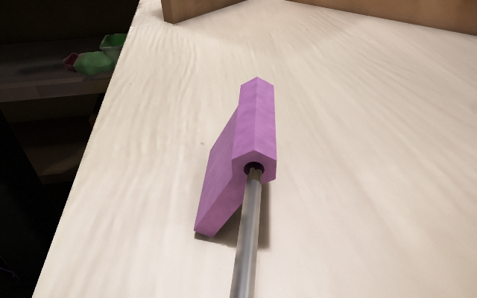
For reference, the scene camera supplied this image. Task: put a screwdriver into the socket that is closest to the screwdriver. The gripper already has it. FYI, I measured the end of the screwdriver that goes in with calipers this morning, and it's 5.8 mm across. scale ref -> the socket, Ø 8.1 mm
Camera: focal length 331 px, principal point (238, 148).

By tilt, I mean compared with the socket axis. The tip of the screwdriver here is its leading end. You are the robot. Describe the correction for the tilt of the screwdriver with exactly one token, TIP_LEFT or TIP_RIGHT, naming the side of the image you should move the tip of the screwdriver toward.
TIP_LEFT
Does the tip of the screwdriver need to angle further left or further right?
Further left
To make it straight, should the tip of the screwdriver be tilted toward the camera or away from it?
The tip should be tilted 10° toward the camera.
